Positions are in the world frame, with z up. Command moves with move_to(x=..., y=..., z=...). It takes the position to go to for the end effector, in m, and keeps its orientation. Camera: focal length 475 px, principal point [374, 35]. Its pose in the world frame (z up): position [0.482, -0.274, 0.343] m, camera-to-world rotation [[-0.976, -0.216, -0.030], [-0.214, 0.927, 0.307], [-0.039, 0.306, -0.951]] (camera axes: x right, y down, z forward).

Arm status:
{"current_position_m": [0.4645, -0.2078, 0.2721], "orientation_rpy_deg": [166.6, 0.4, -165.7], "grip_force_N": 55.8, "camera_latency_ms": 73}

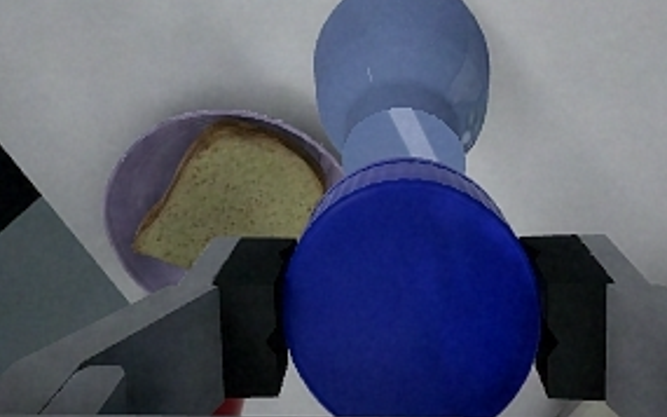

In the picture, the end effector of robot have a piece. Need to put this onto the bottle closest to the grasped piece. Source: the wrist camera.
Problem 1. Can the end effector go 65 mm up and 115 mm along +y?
move_to(x=0.4645, y=-0.0928, z=0.3371)

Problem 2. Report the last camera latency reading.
73 ms
